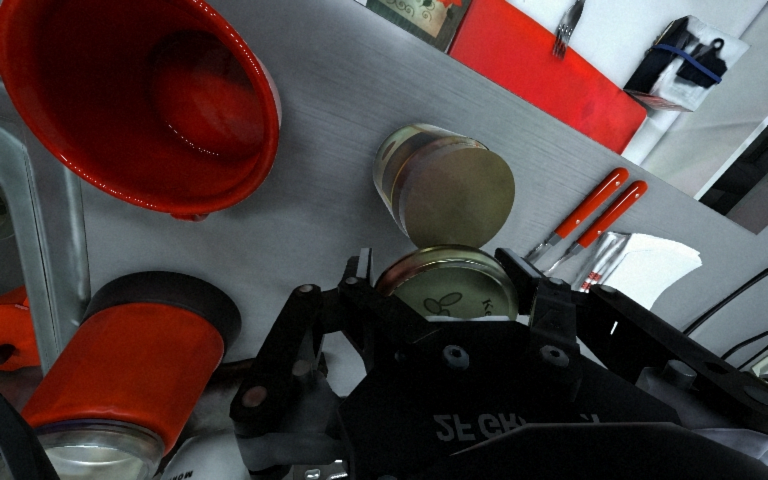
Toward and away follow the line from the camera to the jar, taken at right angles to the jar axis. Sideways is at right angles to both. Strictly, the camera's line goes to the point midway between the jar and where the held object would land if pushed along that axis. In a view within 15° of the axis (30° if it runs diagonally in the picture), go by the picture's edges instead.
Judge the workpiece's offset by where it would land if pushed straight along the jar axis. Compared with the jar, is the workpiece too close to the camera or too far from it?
Too far
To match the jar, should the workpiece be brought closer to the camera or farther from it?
Closer
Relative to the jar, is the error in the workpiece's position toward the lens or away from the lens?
Away from the lens
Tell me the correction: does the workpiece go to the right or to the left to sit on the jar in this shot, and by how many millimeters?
To the right, 41.4 millimeters
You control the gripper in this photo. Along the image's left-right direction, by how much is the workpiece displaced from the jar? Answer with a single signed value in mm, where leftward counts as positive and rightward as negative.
+41.4 mm
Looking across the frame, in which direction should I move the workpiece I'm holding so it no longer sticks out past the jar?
To the right.
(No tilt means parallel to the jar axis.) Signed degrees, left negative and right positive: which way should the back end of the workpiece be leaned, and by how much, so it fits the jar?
+8°
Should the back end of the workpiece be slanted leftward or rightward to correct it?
It should be slanted rightward.
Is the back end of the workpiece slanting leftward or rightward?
It slants leftward.
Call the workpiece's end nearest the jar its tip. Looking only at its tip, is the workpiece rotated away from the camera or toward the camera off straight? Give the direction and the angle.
Away from the camera, 8°
